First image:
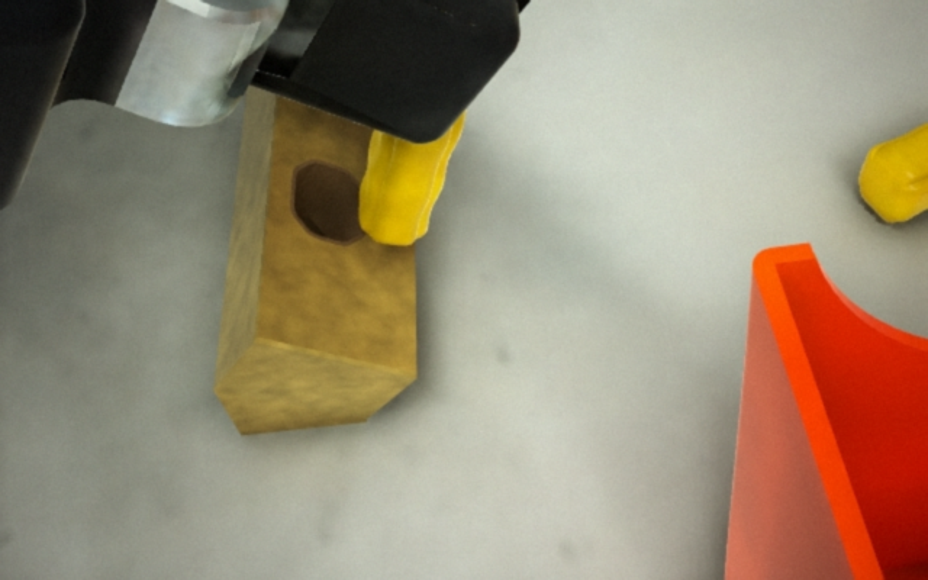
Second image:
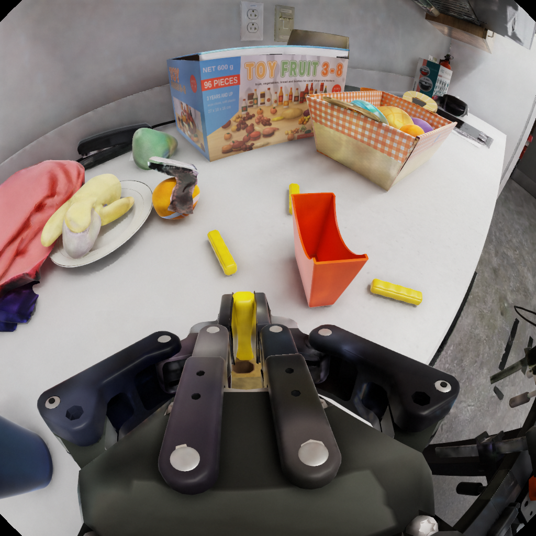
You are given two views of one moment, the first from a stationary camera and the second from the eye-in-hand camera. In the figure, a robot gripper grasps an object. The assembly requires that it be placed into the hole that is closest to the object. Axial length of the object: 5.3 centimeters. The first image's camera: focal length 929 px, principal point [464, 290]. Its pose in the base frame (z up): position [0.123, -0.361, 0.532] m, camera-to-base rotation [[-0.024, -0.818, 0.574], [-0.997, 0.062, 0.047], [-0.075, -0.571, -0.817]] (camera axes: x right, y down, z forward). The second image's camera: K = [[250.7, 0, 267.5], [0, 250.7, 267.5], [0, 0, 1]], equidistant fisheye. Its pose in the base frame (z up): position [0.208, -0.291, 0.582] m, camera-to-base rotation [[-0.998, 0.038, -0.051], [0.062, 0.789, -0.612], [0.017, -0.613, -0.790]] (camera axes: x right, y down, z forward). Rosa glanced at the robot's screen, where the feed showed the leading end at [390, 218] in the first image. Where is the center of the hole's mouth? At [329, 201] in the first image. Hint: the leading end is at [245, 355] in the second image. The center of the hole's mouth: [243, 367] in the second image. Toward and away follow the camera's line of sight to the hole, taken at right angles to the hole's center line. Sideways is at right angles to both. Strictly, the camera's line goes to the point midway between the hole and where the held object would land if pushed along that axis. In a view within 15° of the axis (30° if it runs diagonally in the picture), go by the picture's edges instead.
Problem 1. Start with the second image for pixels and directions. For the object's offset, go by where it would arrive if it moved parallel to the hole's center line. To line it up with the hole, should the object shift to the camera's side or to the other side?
the camera's side

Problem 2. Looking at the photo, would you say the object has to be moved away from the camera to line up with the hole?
No

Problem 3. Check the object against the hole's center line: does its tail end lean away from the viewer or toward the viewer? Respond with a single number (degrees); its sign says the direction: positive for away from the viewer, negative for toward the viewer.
-18

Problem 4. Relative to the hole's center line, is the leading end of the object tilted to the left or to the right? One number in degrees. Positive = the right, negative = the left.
1

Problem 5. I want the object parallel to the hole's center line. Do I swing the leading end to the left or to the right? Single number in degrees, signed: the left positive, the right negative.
1

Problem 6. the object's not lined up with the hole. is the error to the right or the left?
to the right

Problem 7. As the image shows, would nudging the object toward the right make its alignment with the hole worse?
Yes
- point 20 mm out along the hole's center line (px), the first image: [388, 126]
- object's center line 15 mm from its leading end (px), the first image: [408, 156]
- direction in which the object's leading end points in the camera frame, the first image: [-0.23, 0.53, 0.82]
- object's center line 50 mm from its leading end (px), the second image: [243, 300]
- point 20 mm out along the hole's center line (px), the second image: [242, 342]
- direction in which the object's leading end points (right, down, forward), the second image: [-0.04, 0.83, 0.56]
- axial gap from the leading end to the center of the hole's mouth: 3.1 mm
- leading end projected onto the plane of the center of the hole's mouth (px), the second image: [245, 359]
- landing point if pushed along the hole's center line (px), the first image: [381, 228]
